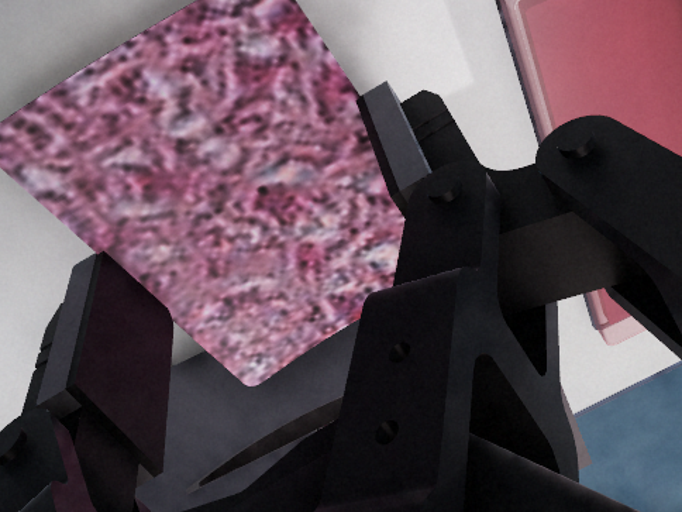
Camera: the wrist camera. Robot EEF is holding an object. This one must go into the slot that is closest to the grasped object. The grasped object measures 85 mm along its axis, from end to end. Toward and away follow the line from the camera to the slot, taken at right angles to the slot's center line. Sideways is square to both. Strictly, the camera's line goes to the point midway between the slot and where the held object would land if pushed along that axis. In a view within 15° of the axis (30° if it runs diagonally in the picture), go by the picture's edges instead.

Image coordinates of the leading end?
(360, 322)

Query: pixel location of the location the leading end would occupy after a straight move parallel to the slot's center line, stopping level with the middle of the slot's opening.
(383, 359)

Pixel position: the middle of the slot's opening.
(317, 418)

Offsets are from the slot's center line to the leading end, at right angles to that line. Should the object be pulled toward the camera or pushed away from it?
pulled

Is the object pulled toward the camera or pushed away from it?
pushed

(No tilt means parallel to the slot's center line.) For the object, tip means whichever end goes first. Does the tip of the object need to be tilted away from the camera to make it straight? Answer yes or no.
yes

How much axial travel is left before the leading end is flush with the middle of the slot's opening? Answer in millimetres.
16 mm

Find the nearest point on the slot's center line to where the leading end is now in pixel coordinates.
(290, 383)

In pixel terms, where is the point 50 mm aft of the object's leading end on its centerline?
(237, 181)

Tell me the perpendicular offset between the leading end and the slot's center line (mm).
19 mm
